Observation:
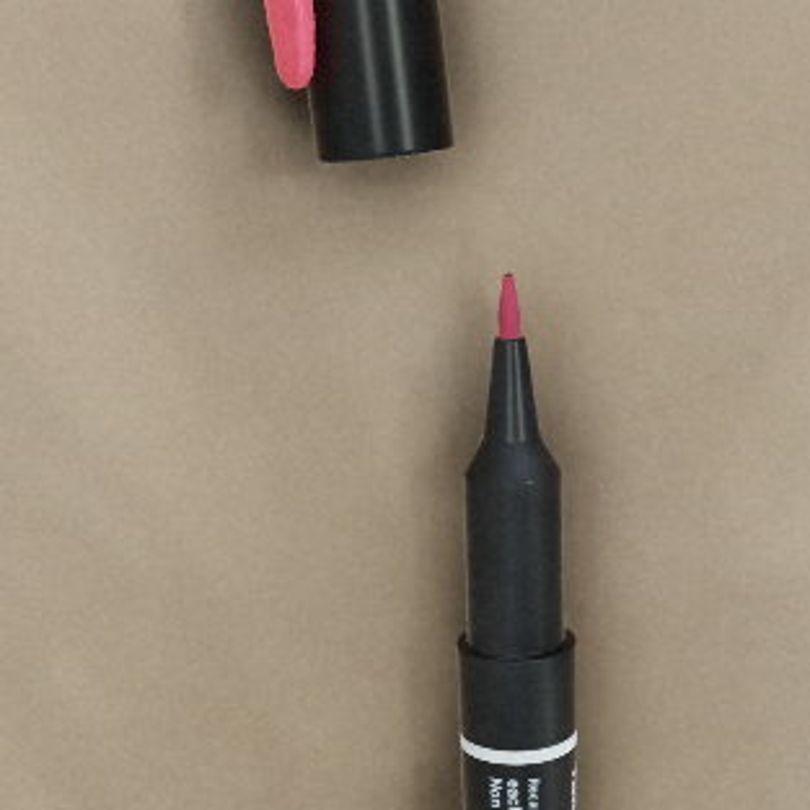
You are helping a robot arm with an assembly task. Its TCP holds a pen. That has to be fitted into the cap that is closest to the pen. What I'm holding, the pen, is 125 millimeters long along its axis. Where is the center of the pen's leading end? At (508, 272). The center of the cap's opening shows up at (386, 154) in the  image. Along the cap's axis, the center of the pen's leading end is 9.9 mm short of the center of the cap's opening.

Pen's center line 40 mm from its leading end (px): (518, 724)
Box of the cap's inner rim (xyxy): [330, 147, 442, 162]
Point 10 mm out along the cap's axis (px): (402, 288)
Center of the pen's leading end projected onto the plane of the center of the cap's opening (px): (496, 141)
